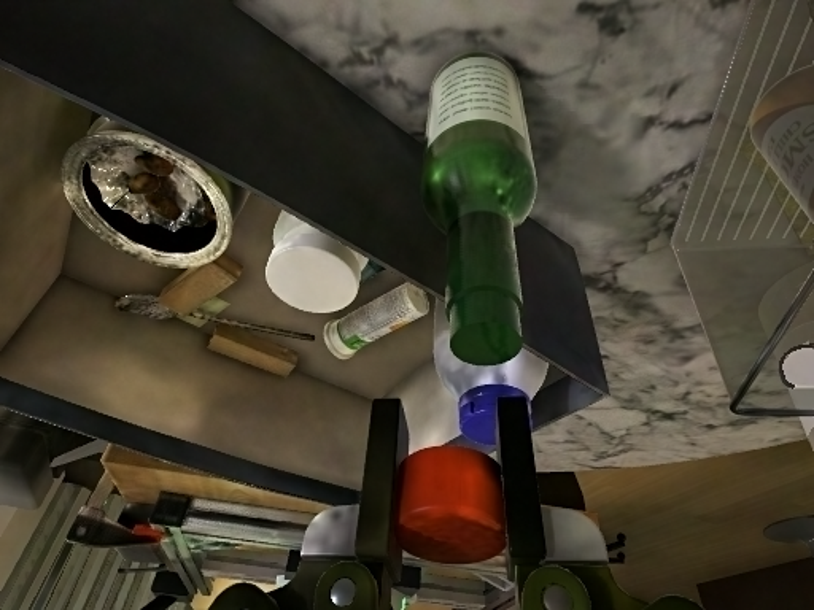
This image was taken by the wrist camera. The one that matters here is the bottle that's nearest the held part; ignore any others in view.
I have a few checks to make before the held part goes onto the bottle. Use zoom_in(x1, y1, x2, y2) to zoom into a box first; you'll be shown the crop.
zoom_in(270, 220, 640, 590)
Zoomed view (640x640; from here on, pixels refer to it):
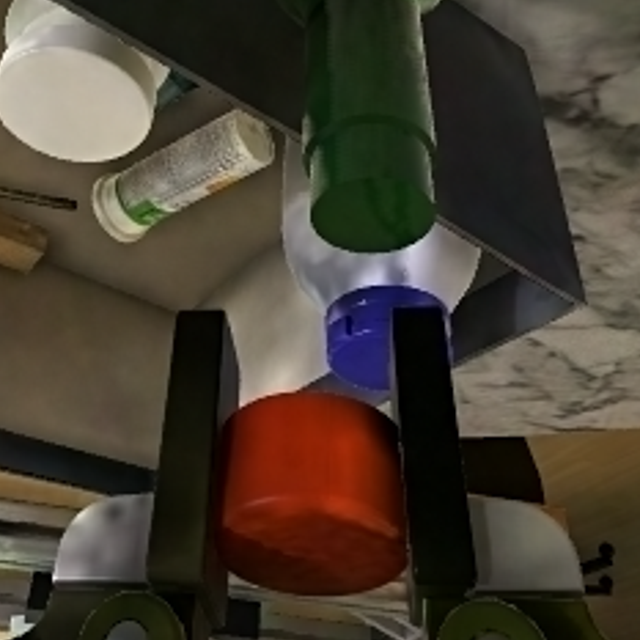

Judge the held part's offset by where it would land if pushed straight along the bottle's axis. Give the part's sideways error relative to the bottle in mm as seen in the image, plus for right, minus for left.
-10.2 mm

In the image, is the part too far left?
Yes

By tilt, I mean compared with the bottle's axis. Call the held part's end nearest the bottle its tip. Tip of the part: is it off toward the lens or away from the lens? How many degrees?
Away from the lens, 8.1°

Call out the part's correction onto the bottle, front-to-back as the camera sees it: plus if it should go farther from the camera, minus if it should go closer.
+9.3 mm

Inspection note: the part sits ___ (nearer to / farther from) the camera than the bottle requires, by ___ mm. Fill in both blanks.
Nearer to, 9.3 mm

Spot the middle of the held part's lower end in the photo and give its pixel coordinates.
(311, 445)

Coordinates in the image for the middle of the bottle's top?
(372, 217)

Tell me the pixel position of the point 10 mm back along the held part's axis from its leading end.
(310, 514)

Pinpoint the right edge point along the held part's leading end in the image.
(406, 446)

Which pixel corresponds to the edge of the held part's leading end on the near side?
(307, 389)

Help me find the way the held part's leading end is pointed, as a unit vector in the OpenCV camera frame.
[0.08, -0.64, 0.77]

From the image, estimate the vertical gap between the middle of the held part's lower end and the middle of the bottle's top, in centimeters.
4.68

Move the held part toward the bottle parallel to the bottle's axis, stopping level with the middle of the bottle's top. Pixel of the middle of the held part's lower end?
(314, 185)

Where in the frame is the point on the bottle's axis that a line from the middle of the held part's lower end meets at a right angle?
(384, 473)
